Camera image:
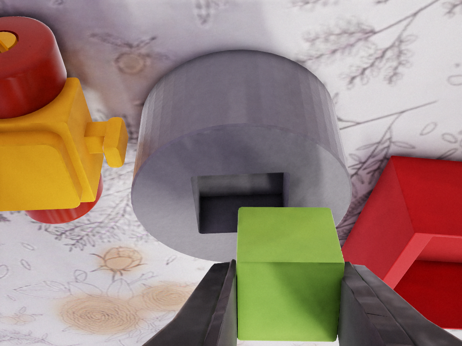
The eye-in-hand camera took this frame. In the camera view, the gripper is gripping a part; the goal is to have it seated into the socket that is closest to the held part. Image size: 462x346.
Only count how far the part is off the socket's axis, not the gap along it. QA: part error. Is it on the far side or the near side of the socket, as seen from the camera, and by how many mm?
Far side, 3 mm
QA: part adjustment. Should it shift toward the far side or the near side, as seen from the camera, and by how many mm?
Near side, 3 mm
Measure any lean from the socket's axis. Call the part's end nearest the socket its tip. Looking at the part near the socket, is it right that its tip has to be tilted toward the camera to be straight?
Yes
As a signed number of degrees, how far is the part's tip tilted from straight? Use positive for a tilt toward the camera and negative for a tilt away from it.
-21°
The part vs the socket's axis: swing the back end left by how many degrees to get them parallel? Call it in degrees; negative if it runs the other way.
-1
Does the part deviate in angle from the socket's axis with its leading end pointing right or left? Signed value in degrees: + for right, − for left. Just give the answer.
1
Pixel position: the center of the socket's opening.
(241, 205)
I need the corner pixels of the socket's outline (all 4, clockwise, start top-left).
(190, 176), (290, 172), (286, 230), (198, 233)
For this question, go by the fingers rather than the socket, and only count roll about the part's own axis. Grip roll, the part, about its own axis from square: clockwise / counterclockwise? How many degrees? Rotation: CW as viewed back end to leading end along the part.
1° clockwise
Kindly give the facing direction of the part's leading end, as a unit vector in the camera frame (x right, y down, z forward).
[0.03, -0.46, 0.89]
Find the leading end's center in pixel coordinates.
(283, 243)
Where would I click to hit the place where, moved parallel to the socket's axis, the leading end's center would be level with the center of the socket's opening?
(279, 209)
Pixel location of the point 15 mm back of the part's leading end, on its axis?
(286, 277)
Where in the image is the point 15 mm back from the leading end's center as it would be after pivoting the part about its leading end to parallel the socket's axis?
(287, 291)
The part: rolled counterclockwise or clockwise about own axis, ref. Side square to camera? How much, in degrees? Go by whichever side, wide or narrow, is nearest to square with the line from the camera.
6° clockwise
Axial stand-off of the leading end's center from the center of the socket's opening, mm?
12 mm
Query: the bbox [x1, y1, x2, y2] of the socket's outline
[190, 172, 290, 233]
